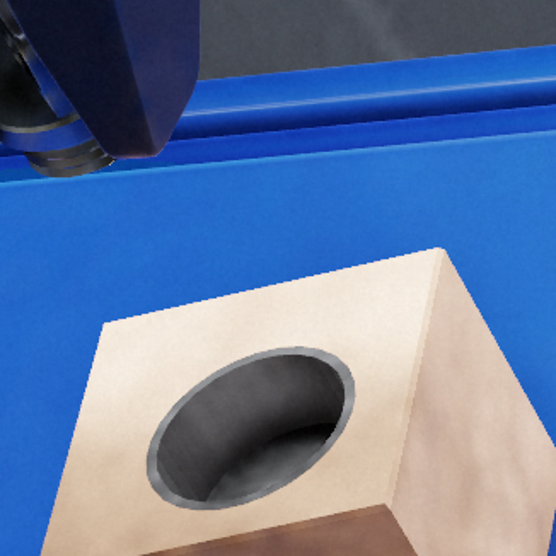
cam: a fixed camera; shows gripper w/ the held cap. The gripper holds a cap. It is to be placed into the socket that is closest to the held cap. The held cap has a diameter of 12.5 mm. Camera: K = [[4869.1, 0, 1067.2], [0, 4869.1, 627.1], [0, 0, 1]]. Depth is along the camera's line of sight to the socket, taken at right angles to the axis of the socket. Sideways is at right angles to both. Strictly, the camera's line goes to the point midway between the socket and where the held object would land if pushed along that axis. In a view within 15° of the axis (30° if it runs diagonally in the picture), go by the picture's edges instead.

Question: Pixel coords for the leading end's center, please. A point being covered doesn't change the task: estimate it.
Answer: (89, 136)
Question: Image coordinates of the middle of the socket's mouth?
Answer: (250, 427)
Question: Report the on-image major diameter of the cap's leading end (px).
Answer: 131 px
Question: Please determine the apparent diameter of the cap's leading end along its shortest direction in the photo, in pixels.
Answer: 73 px
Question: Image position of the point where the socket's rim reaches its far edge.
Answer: (219, 376)
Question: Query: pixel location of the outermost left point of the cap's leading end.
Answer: (31, 167)
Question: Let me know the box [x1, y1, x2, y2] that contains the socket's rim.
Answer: [156, 355, 345, 501]
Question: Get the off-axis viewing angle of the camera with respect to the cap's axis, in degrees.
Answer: 56°
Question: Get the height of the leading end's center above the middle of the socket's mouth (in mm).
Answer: 30.6 mm
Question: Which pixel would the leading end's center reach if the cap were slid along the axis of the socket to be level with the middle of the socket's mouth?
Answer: (258, 410)
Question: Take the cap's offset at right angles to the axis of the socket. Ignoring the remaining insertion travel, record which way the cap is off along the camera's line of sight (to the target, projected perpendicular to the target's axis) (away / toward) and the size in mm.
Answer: Away, 1.5 mm
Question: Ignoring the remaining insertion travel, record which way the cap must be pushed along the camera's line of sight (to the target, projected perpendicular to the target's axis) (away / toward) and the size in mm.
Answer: Toward, 1.5 mm
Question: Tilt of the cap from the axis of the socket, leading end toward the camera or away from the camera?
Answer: Away
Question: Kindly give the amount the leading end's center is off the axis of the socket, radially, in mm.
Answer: 1.9 mm
